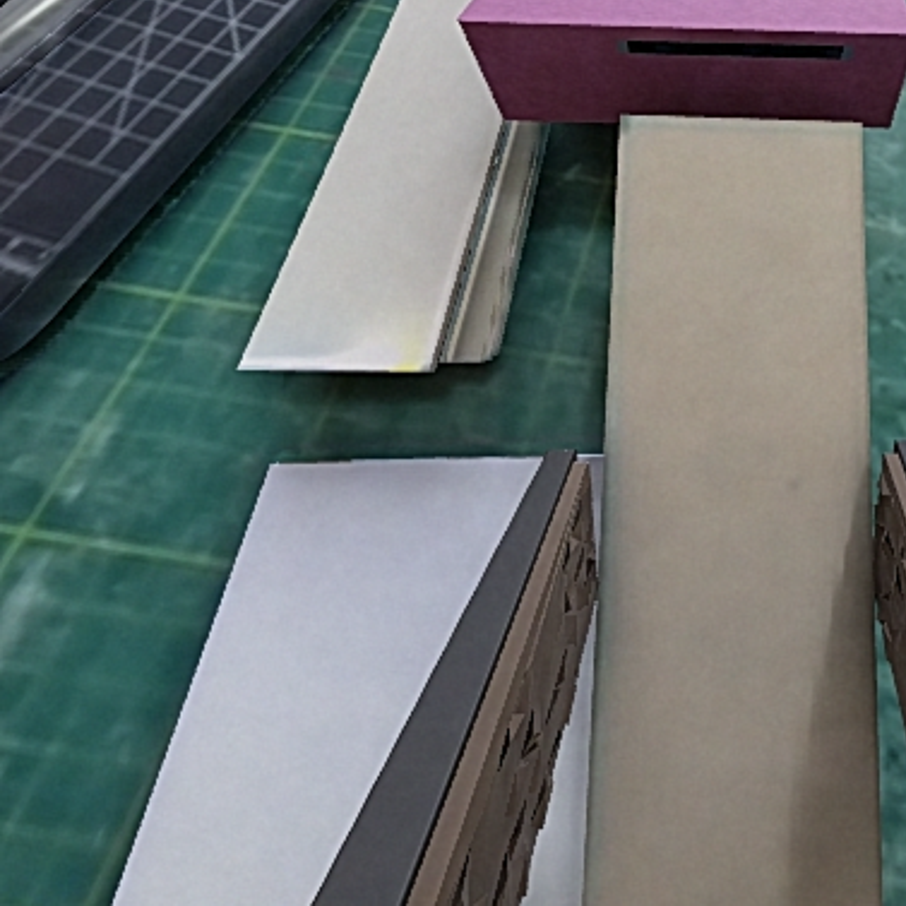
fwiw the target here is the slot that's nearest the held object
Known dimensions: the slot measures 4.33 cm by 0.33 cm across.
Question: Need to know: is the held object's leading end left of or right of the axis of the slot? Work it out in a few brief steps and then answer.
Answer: Leading end at [741, 116], slot at [736, 49]
Gap along the axis ≈ 17.9 mm
Pushed straight in, it lands at [743, 57]
Its miss has a component of 7.8 px right
Scale that way ≈ 4.94 px/mm
Offset = 7.8 / 4.94 = 1.6 mm
Answer: Right

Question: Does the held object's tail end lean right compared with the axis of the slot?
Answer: Yes

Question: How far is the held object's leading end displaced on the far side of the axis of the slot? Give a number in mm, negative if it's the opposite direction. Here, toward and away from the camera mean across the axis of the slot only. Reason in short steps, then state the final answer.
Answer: Leading end at [741, 116], slot at [736, 49]
Gap along the axis ≈ 17.9 mm
Pushed straight in, it lands at [743, 57]
Its miss has a component of 7.0 px away from the camera
Scale that way ≈ 4.07 px/mm
Offset = 7.0 / 4.07 = 1.7 mm
Answer: 1.7

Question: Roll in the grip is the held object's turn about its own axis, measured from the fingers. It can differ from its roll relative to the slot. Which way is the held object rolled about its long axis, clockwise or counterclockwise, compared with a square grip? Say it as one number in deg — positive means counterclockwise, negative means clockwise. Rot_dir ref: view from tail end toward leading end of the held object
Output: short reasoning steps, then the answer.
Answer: Across its leading end, its midline runs from [621, 116] to [859, 117]
Square in the fingers, that would run from [620, 115] to [859, 118]
So it's rolled about 1° counterclockwise
Answer: 1

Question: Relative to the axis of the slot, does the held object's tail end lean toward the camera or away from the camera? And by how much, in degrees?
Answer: Away, 34°

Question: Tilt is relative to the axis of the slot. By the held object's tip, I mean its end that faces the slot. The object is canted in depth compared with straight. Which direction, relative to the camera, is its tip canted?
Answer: Toward the camera
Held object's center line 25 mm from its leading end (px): [740, 260]
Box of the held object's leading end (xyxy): [623, 114, 861, 118]
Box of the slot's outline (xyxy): [626, 39, 843, 59]
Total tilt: 34°
